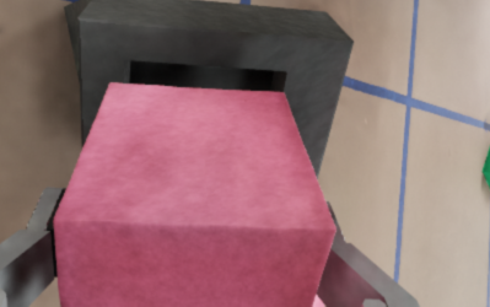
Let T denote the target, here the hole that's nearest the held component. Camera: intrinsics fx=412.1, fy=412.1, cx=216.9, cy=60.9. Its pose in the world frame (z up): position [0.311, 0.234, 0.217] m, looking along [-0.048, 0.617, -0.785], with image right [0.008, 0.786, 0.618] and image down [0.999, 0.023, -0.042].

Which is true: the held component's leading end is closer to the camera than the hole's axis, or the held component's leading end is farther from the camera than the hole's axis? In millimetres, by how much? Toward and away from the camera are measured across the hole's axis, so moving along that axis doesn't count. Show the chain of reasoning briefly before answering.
Leading end at (190, 157), hole at (198, 134)
Gap along the axis ≈ 19.2 mm
Pushed straight in, it lands at (190, 126)
Its miss has a component of 7.9 px closer to the camera
Scale that way ≈ 2.08 px/mm
Offset = 7.9 / 2.08 = 3.8 mm
So: Closer, 3.8 mm

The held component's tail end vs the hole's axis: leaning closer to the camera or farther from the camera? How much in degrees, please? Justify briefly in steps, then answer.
If it were straight, the held component would be seen about 38° from end-on
It's seen about 39° from end-on
Its tail end leans 39 - 38 = 1° farther from the camera, so its leading end points closer to the camera
So: Farther, 1°

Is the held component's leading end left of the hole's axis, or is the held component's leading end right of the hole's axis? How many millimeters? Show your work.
Leading end at (190, 157), hole at (198, 134)
Gap along the axis ≈ 19.2 mm
Pushed straight in, it lands at (190, 126)
Its miss has a component of 7.2 px left
Scale that way ≈ 2.48 px/mm
Offset = 7.2 / 2.48 = 2.9 mm
So: Left, 2.9 mm

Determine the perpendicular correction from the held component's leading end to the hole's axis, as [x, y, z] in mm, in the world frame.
[3.4, 3.4, 0.2]

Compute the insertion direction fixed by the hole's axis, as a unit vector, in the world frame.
[-0.46, 0.51, -0.72]

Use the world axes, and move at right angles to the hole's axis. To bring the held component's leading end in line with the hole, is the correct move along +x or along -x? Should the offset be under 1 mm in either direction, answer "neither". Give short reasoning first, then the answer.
Move right ≈ 2.9 mm, along [0.01, 0.82, 0.57]
Move farther from the camera ≈ 3.8 mm, along [0.89, 0.26, -0.38]
x: 2.9 × 0.01 + 3.8 × 0.89 = 3.4 mm
So: +x

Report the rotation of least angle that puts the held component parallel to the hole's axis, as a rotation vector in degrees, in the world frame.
[0, -1, -1]

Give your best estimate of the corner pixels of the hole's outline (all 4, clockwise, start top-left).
(121, 58), (287, 71), (262, 198), (119, 191)

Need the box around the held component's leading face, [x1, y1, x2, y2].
[106, 79, 284, 220]

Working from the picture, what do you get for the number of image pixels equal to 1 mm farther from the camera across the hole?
2.1

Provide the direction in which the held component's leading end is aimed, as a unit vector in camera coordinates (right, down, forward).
[-0.06, -0.43, 0.90]

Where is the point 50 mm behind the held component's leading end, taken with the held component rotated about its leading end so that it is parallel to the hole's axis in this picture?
(188, 283)
